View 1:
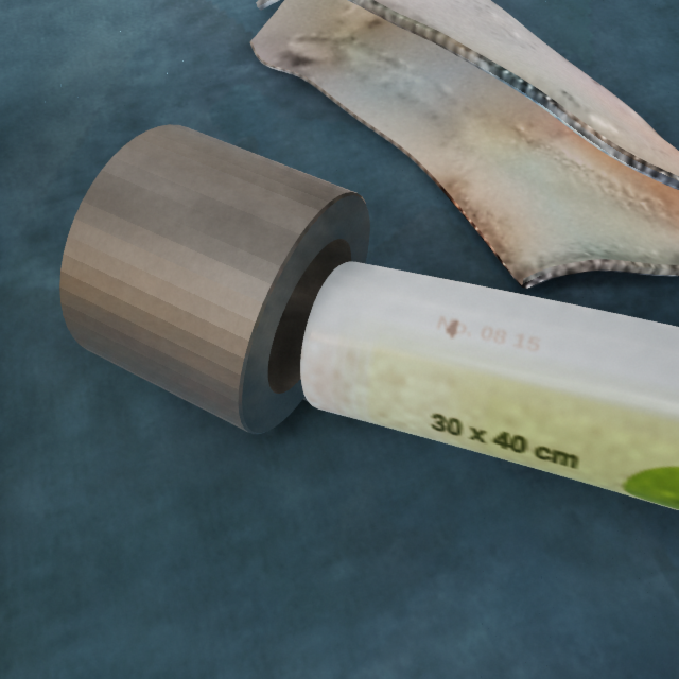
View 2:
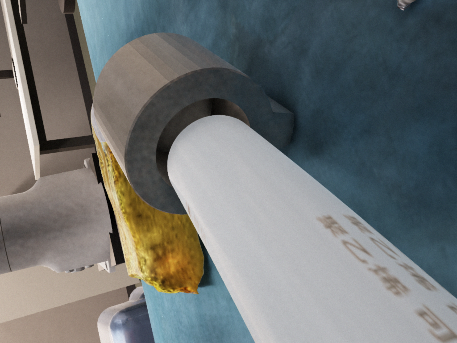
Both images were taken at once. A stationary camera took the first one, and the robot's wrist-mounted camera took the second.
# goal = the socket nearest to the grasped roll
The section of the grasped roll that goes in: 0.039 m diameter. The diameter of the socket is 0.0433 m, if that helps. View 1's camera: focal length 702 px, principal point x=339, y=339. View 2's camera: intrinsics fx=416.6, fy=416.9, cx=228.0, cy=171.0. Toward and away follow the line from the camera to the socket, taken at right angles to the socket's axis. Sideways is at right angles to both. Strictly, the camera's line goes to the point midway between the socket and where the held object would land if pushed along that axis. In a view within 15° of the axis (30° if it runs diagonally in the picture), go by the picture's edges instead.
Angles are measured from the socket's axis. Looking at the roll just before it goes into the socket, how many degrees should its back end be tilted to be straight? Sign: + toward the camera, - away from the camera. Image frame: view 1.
-4°
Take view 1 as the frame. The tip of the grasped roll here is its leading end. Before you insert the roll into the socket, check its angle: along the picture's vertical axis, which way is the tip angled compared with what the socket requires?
Down
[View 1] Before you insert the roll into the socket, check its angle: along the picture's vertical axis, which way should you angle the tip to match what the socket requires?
Up
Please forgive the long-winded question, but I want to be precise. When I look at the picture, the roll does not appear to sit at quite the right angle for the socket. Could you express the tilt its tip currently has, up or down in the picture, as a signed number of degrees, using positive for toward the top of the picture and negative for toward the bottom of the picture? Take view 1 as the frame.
-10°
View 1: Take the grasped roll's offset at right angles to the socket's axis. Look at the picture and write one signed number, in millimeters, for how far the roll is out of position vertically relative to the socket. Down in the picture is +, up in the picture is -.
+2 mm
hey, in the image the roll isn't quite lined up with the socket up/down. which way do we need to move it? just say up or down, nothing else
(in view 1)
up
